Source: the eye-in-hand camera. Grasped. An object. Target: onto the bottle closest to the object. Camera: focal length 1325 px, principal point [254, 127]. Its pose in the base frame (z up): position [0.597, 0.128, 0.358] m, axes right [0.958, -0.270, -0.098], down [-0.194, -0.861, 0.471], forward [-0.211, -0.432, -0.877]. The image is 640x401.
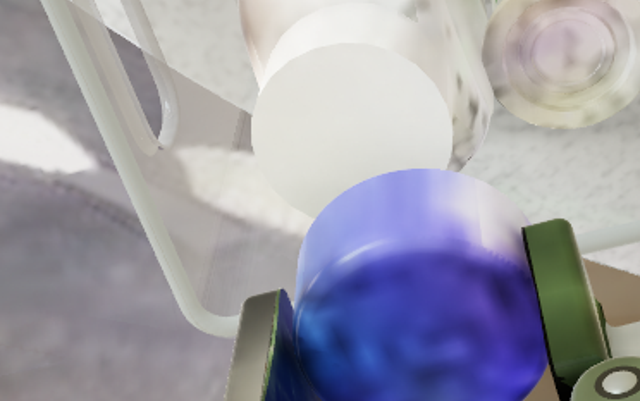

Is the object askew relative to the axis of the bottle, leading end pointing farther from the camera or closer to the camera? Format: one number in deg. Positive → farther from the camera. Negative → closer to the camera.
-5

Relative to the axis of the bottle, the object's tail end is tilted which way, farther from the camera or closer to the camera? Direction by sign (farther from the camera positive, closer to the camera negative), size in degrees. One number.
5
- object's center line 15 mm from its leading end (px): [423, 337]
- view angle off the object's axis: 40 degrees

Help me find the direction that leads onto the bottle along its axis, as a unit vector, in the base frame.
[0.00, 0.00, -1.00]

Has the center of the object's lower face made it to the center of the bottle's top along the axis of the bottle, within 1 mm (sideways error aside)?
no

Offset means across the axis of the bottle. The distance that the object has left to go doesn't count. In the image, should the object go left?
Yes

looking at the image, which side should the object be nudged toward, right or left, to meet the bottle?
left
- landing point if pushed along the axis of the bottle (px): [417, 176]

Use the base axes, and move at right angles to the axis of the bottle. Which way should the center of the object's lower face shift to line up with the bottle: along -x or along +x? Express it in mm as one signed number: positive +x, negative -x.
-9.3

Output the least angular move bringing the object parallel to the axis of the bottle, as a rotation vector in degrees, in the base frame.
[-6, -1, 0]
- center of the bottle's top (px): [352, 138]
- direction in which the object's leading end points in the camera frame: [0.06, -0.55, 0.83]
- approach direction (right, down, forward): [0.10, -0.47, 0.88]

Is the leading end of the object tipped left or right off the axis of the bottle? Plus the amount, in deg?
left, 2 degrees

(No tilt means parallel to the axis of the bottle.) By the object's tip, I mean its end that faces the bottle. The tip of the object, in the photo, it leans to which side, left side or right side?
left
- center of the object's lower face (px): [419, 271]

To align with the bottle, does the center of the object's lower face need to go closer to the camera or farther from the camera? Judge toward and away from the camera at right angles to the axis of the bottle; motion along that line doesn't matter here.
closer

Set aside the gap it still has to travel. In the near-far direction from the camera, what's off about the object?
It's too far from the camera.
